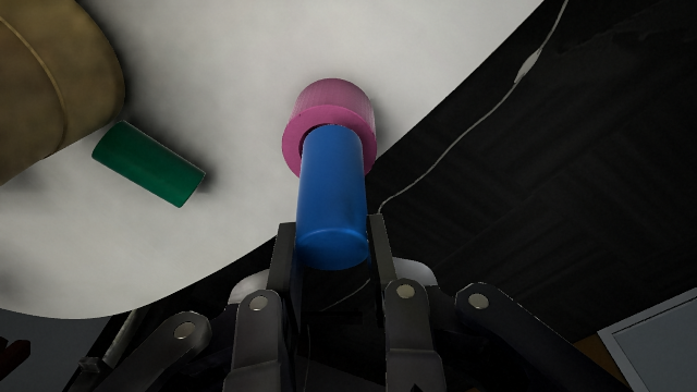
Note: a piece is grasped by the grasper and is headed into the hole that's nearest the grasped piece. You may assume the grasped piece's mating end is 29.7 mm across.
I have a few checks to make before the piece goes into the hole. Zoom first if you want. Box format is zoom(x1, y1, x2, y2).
zoom(240, 30, 490, 280)
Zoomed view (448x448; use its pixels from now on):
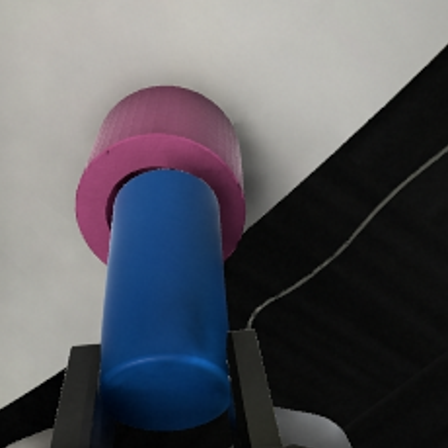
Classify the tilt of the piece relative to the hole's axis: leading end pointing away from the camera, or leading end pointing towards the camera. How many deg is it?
towards, 10 degrees
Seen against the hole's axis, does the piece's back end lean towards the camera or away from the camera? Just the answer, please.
away
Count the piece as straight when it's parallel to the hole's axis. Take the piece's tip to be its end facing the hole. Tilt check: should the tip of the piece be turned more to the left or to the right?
right
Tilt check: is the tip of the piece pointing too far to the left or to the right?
left
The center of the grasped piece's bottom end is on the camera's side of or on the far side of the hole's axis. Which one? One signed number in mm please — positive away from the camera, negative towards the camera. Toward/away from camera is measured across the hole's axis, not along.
-10.2
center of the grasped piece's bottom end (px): (166, 210)
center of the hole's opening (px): (160, 216)
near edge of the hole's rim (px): (166, 166)
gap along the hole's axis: 13.7 mm
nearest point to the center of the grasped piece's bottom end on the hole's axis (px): (157, 240)
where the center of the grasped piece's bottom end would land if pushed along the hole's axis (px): (169, 187)
